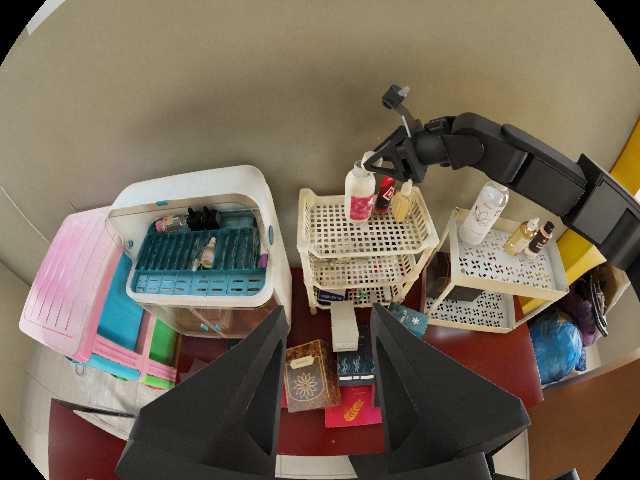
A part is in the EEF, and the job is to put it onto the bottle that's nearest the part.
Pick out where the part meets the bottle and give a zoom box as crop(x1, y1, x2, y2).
crop(330, 110, 430, 210)
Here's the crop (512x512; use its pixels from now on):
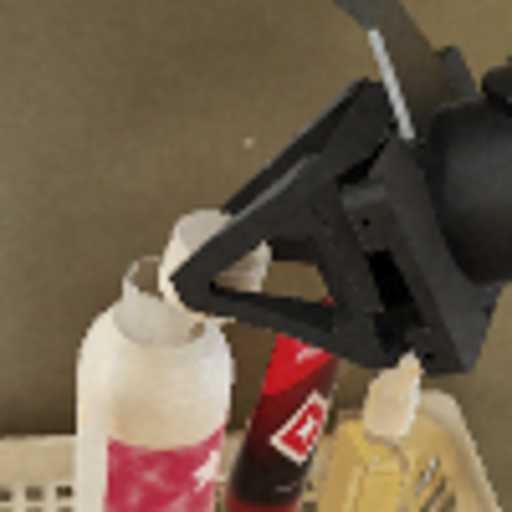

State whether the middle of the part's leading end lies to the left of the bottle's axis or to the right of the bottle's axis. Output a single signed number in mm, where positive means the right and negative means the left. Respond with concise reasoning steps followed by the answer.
Lower end at [206, 288], bottle at [163, 278]
Gap along the axis ≈ 4.9 mm
Pushed straight on, it lands at [205, 299]
Its miss has a component of 43.1 px to the right
Scale that way ≈ 2.84 px/mm
Offset = 43.1 / 2.84 = 15.2 mm
=> 15.2

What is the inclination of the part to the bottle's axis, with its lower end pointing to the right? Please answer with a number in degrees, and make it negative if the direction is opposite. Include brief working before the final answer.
Lower end at [206, 288]
10 mm back along its center line: [214, 267]
If it were straight, that would be at [209, 264]
The difference has a component of 5.0 px to the right
At about 2.93 px/mm, that's 5.0 / 2.93 = 1.7 mm
Its top leans asin(1.7 / 10) = 10° that way, so its lower end points to the left
=> -10

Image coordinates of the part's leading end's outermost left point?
[158, 276]
